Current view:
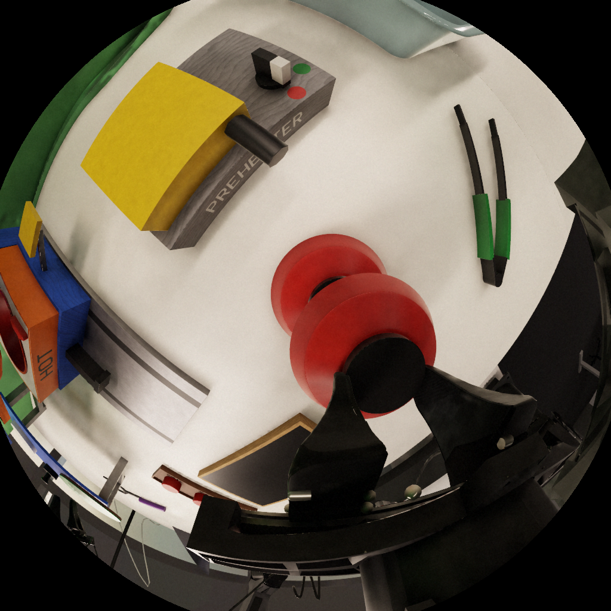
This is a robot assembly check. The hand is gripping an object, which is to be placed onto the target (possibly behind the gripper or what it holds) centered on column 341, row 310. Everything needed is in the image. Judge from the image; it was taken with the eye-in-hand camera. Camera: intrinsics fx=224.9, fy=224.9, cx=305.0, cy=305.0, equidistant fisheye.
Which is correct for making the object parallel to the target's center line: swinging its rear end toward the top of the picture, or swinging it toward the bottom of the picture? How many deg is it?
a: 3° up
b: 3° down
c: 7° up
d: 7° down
d

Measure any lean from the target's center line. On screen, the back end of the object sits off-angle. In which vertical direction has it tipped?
Up

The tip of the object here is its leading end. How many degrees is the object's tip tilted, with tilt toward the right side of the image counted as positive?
2°

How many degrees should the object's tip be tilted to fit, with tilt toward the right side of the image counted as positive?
-2°

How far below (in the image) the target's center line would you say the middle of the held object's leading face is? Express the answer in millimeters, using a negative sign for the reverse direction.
24.2

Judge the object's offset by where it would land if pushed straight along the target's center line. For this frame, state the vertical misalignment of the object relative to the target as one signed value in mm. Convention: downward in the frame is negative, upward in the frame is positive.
-24.2 mm

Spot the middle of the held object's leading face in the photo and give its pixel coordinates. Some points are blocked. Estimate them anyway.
[367, 351]

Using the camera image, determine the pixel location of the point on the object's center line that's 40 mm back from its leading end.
[387, 378]

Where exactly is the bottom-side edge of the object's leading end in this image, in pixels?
[360, 414]

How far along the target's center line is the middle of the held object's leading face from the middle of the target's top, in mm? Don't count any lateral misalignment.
16.3 mm

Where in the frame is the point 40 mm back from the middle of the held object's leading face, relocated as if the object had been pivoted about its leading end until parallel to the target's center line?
[388, 386]

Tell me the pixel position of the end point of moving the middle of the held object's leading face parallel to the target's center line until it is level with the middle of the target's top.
[361, 341]

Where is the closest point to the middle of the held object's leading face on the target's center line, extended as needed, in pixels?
[346, 318]
